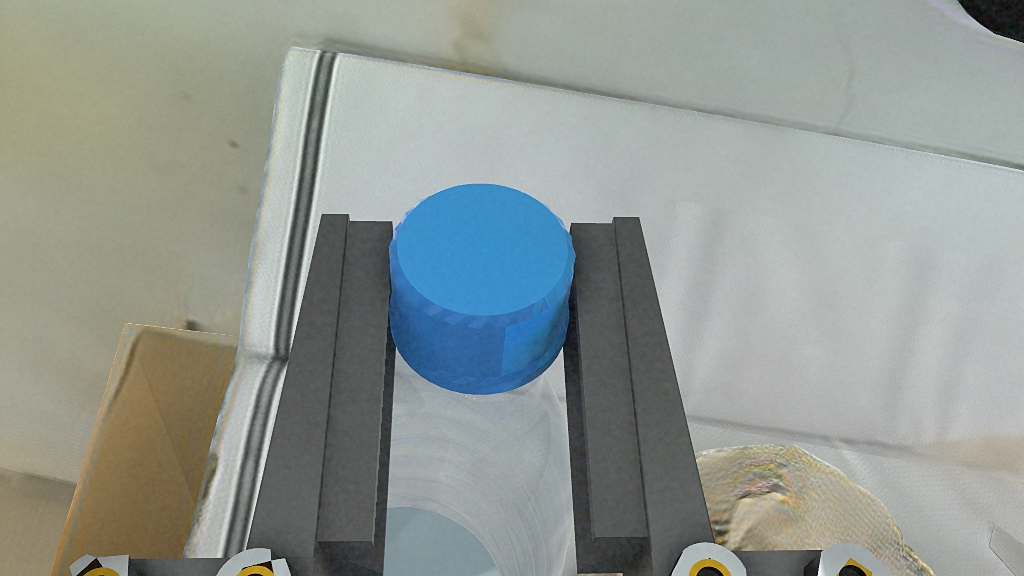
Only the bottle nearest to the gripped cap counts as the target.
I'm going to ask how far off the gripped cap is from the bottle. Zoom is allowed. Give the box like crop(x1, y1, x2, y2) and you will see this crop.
crop(350, 230, 630, 510)
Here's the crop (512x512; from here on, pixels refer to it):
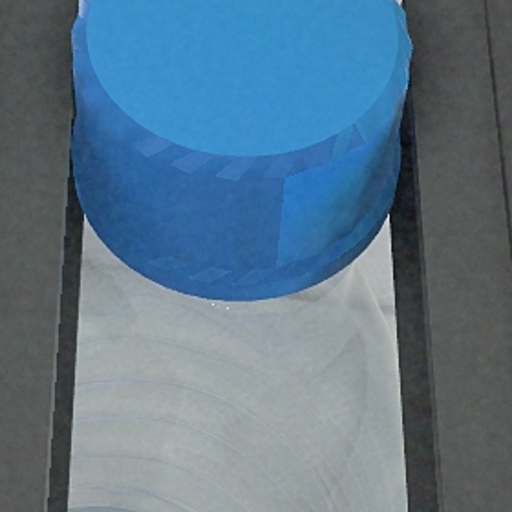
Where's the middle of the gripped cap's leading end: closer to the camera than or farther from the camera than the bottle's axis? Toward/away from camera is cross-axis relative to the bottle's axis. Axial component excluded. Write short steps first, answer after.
Bottom at (236, 159), bottle at (245, 197)
Gap along the axis ≈ 4.3 mm
Pushed straight on, it lands at (230, 182)
Its miss has a component of 9.7 px farther from the camera
Scale that way ≈ 8.1 px/mm
Offset = 9.7 / 8.1 = 1.2 mm
Final answer: Farther
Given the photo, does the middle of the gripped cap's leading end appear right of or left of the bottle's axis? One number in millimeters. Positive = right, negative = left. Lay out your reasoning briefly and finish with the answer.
Bottom at (236, 159), bottle at (245, 197)
Gap along the axis ≈ 4.3 mm
Pushed straight on, it lands at (230, 182)
Its miss has a component of 18.7 px left
Scale that way ≈ 9.7 px/mm
Offset = 18.7 / 9.7 = 1.9 mm
Final answer: -1.9
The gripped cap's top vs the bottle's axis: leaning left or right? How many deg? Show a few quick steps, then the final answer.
Bottom at (236, 159)
20 mm back along its center line: (242, 34)
If it were straight, that would be at (269, 38)
The difference has a component of 27.1 px left
At about 11.04 px/mm, that's 27.1 / 11.04 = 2.5 mm
Its top leans asin(2.5 / 20) = 7° that way, so its bottom points right
Final answer: 7° left
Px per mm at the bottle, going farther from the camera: 8.1
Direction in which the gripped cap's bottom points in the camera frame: [-0.06, 0.59, 0.80]
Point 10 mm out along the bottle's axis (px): (261, 143)
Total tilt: 7°
